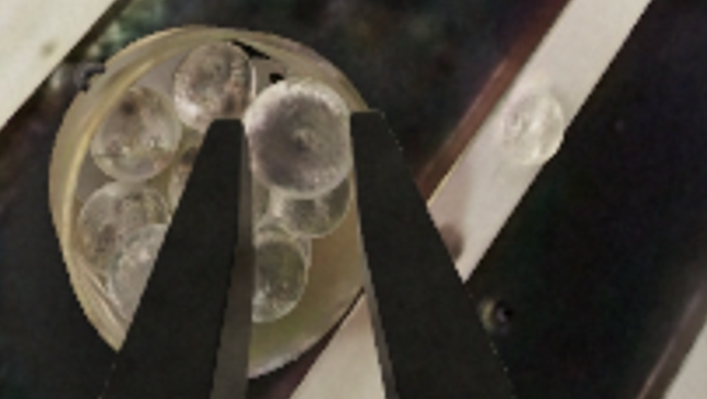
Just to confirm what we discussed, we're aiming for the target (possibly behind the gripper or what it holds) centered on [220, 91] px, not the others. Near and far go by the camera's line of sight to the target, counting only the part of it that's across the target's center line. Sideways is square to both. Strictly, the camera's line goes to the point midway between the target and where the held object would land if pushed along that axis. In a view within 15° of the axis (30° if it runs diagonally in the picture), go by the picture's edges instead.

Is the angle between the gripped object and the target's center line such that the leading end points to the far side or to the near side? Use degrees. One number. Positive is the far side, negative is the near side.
23.8
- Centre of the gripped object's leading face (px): x=300, y=137
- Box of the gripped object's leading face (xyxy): [242, 77, 359, 198]
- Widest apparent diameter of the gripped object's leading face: 121 px
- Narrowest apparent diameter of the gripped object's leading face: 116 px
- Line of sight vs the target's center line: 20.6°
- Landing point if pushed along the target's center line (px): x=221, y=91
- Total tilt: 24.6°
